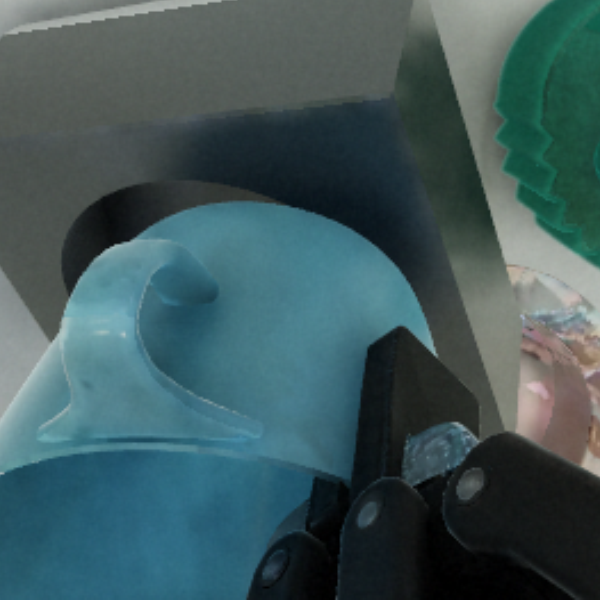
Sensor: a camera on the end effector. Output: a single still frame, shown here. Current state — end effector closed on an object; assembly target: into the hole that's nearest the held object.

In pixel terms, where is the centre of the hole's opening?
(223, 304)
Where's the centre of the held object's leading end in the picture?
(268, 299)
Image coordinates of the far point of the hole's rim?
(196, 396)
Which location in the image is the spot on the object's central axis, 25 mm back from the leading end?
(249, 398)
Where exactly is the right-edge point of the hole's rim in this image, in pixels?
(385, 356)
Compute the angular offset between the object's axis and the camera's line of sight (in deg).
52.8
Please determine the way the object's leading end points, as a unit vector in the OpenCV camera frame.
[0.10, -0.62, 0.78]
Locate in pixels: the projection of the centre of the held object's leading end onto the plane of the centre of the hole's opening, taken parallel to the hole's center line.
(279, 262)
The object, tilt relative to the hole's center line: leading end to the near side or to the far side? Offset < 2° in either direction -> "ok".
ok
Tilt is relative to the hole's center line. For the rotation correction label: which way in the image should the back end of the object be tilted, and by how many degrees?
Left, 5.1°
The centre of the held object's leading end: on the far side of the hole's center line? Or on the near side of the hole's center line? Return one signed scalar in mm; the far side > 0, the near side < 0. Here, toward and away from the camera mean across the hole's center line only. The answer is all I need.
-20.9
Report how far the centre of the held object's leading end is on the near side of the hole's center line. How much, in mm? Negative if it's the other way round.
+20.9
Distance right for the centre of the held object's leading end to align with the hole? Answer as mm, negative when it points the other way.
-9.4
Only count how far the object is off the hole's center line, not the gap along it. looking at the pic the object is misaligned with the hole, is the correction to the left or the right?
to the left
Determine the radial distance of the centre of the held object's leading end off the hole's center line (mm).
22.9
